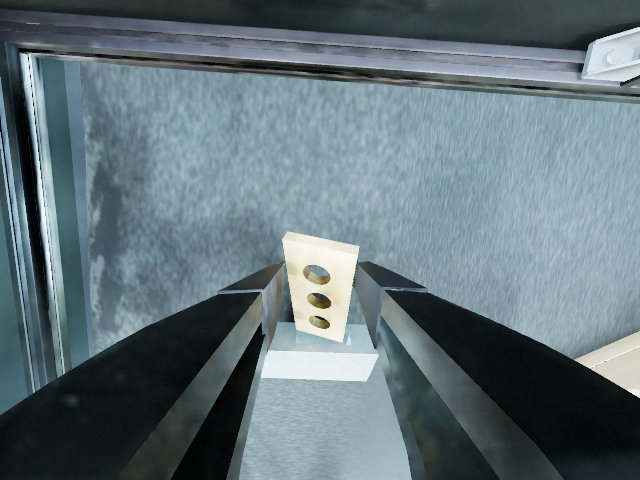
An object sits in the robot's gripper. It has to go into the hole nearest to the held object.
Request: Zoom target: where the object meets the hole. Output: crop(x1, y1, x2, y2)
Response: crop(240, 230, 390, 380)
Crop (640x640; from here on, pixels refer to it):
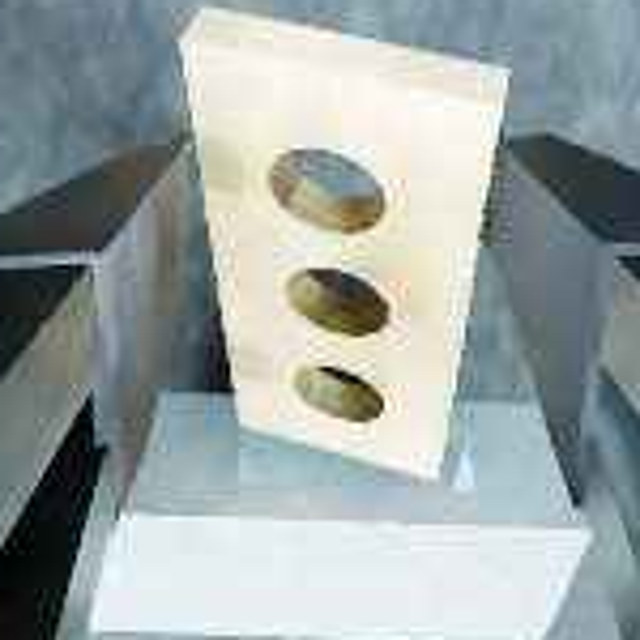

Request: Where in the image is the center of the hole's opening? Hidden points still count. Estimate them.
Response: (355, 452)

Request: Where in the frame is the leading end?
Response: (341, 435)

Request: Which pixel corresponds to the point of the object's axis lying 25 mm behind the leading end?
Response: (342, 334)

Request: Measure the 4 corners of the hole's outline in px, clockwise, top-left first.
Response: (243, 416), (468, 424), (473, 490), (236, 482)

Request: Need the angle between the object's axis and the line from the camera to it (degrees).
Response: 27.3

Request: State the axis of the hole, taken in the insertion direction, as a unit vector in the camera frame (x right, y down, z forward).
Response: [-0.01, 0.74, 0.67]

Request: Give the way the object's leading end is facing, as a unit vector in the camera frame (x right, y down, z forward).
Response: [0.00, 0.76, 0.65]

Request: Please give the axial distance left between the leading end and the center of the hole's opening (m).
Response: 0.0051

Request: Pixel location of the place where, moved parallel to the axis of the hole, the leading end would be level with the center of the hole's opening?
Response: (341, 452)

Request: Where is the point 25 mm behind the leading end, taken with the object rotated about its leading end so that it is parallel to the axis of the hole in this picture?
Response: (342, 341)

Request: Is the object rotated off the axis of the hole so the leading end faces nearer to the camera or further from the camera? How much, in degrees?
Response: 2.0 degrees nearer

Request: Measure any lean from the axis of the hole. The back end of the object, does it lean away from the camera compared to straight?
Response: Yes

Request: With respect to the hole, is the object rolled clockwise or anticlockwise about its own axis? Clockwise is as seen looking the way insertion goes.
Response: clockwise

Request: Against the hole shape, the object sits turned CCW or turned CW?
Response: CW

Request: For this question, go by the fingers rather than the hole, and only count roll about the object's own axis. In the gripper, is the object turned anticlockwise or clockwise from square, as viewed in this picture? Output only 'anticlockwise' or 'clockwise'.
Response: clockwise

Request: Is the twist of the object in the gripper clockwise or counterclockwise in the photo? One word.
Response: clockwise
